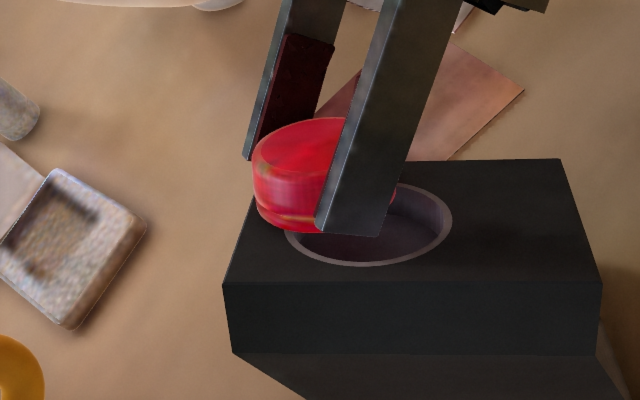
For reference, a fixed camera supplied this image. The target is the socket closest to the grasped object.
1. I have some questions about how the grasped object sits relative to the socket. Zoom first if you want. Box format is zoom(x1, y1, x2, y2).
zoom(210, 10, 580, 380)
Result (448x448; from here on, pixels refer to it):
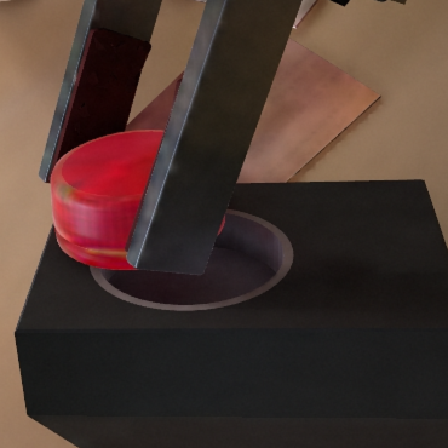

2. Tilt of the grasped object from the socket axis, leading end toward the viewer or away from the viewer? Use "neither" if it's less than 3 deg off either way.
neither

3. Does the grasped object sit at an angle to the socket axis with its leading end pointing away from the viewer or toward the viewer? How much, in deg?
away, 1 deg

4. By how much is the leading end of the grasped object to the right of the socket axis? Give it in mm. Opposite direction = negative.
-11

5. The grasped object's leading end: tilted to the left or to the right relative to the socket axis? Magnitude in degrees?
right, 3 deg

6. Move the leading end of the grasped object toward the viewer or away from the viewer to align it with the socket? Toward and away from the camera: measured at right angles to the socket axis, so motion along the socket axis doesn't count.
toward

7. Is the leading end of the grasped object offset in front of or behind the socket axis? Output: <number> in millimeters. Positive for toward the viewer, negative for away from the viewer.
-14
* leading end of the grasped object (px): [140, 225]
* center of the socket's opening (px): [190, 254]
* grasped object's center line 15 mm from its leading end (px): [133, 170]
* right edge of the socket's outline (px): [283, 248]
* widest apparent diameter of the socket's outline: 185 px
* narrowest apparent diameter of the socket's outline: 94 px
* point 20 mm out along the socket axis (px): [186, 176]
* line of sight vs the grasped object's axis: 61 deg
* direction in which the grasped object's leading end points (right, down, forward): [0.12, 0.86, 0.49]
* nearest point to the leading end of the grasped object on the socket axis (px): [190, 250]
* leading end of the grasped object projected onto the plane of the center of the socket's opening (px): [140, 228]
